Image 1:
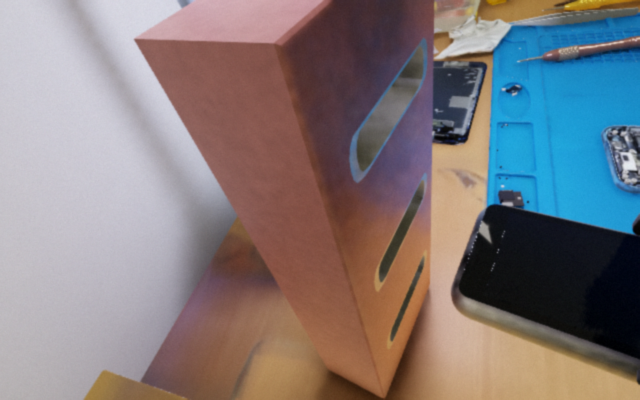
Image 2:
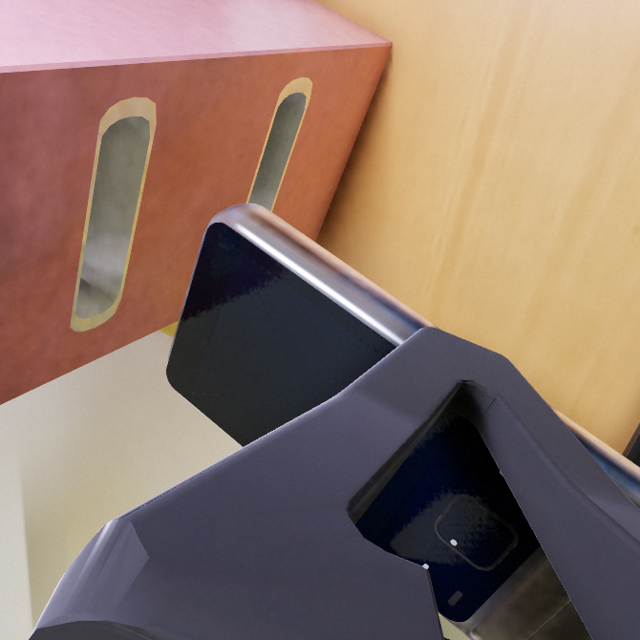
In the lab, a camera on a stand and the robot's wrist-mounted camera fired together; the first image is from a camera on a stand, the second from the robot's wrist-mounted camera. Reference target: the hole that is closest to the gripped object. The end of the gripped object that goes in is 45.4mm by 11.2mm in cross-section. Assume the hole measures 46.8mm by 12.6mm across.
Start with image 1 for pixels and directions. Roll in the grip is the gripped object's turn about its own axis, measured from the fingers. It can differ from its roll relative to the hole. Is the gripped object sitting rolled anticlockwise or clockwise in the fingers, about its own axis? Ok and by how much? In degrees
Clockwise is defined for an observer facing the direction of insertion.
0°

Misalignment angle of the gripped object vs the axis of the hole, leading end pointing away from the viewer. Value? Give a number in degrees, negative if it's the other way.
1
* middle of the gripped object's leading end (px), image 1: [464, 250]
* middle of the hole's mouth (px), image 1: [403, 228]
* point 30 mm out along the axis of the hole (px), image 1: [488, 252]
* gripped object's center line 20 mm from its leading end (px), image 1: [529, 270]
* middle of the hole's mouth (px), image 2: [111, 226]
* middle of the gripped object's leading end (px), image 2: [194, 289]
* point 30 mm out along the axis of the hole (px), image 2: [219, 307]
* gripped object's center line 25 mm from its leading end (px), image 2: [291, 363]
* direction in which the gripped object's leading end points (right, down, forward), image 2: [-0.76, -0.59, 0.29]
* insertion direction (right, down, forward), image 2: [-0.76, -0.57, 0.30]
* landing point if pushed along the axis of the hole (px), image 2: [115, 230]
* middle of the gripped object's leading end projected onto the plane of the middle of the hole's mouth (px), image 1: [402, 232]
